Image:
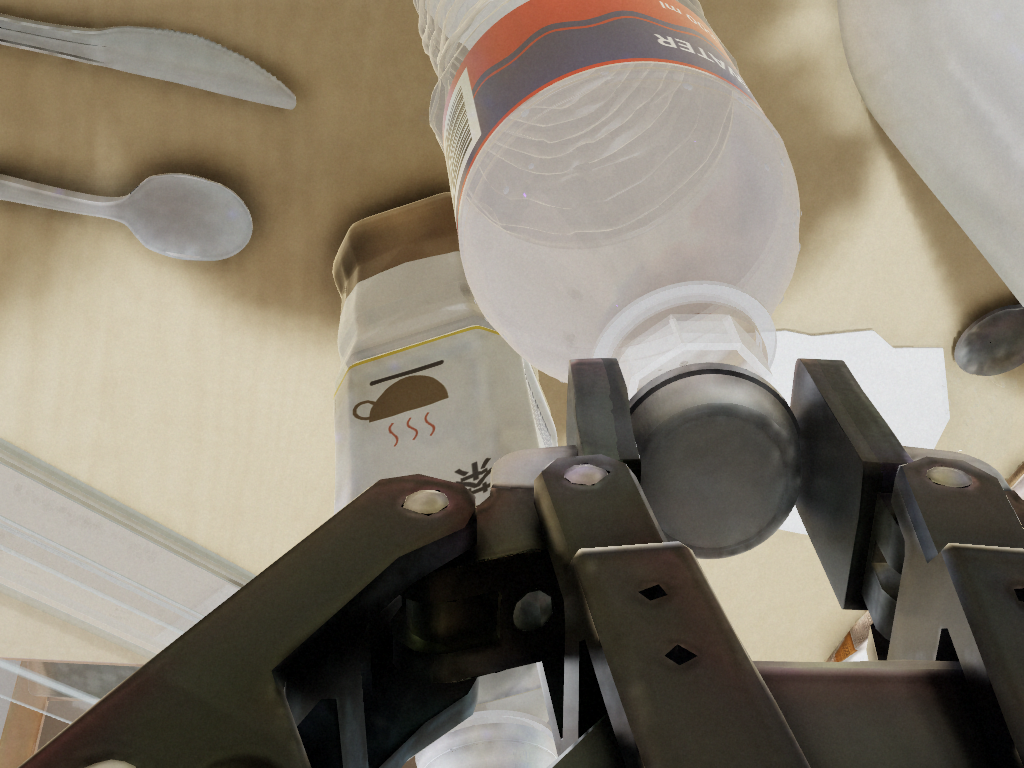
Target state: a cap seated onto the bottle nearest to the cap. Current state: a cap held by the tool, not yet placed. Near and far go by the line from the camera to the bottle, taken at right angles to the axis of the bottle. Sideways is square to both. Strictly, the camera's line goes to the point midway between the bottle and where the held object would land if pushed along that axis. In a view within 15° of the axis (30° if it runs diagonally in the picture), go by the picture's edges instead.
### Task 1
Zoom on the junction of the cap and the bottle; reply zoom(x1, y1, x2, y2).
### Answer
zoom(550, 210, 890, 550)
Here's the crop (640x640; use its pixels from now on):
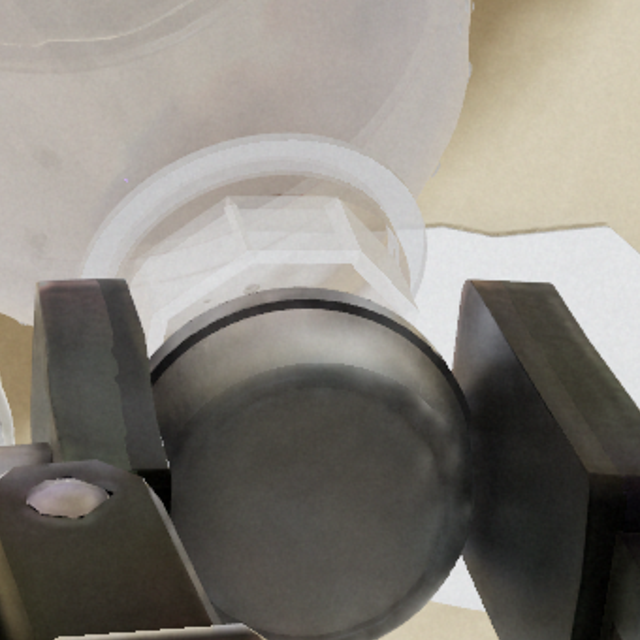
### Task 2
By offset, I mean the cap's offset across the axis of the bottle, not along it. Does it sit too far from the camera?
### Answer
Yes.
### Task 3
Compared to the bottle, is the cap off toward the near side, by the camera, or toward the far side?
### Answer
Toward the far side, 4.2 mm.
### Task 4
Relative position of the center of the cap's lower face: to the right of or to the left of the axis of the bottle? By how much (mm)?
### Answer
1.9 mm left
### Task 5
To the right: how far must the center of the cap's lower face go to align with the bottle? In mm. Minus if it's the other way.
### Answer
1.9
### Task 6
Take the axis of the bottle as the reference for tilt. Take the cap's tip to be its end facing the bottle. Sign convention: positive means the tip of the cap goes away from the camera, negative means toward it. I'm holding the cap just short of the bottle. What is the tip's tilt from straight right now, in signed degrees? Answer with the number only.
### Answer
24.3
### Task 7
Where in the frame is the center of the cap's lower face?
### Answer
(289, 457)
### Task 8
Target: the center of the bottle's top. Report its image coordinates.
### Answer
(277, 357)
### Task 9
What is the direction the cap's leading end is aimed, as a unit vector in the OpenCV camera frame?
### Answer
[0.03, -0.33, 0.94]
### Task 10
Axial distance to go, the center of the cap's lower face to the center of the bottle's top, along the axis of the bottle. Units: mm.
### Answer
7.4 mm
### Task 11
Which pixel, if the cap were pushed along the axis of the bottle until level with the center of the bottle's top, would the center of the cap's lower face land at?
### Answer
(267, 396)
